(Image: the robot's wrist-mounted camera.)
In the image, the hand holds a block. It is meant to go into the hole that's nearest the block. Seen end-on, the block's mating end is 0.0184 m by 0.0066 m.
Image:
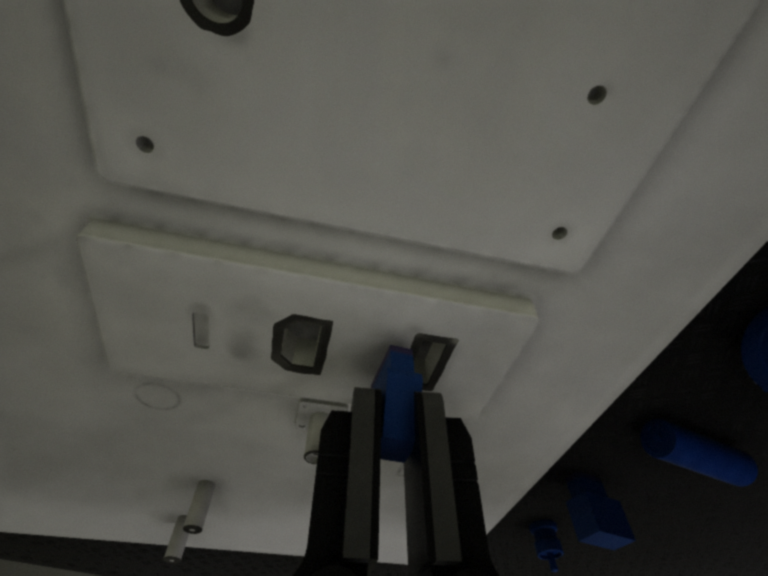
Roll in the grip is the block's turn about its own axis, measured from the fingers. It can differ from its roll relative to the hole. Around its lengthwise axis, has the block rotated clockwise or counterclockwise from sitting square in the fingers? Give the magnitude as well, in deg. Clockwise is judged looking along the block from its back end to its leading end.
clockwise, 11 degrees
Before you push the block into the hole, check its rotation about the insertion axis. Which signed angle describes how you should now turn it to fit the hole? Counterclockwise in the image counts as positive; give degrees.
+4°
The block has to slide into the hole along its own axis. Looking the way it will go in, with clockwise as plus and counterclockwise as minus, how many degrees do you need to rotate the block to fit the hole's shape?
-4°
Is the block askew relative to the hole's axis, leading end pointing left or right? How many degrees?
0 degrees
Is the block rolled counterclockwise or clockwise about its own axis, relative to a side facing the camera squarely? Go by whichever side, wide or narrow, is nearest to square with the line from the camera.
clockwise
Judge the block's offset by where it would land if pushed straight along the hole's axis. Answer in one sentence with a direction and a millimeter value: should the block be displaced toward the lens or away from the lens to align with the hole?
It should be displaced 3 mm away from the lens.
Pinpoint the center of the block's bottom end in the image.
[390, 368]
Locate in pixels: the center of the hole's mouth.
[425, 364]
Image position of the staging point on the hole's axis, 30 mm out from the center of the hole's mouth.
[435, 459]
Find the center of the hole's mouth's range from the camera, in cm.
13.1 cm
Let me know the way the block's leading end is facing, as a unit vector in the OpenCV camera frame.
[-0.01, -0.63, 0.78]
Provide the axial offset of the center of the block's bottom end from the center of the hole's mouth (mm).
3 mm
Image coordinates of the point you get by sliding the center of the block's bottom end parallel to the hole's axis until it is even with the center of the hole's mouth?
[390, 360]
